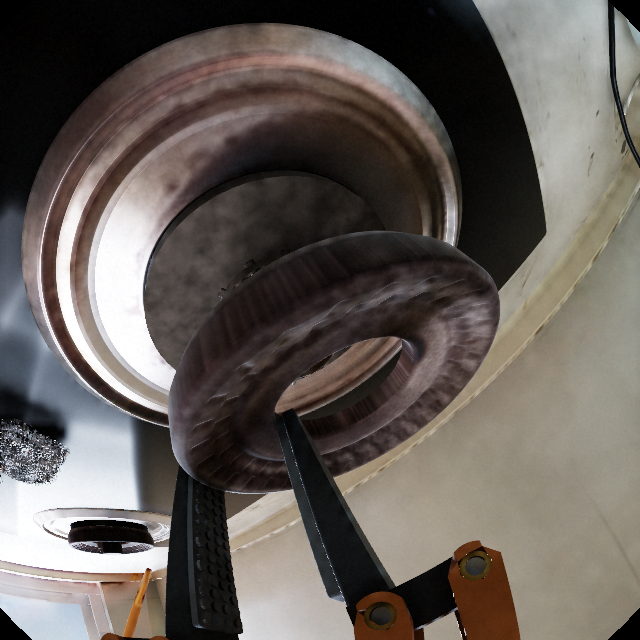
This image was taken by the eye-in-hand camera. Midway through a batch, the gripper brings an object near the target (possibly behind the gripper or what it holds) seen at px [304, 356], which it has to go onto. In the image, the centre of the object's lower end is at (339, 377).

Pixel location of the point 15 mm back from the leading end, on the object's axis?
(358, 410)
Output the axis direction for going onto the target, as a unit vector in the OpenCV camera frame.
[-0.40, -0.64, 0.66]
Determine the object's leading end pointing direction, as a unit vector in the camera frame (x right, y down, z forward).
[-0.39, -0.63, 0.67]
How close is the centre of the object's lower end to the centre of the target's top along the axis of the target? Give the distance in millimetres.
8.8 mm
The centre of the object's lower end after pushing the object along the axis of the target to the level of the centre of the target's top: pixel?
(329, 360)
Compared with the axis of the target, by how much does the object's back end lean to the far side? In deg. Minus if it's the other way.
-0.6
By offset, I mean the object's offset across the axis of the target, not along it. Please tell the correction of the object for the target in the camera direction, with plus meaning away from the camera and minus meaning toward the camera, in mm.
-10.1 mm
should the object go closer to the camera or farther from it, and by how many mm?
closer to the camera, 10.1 mm
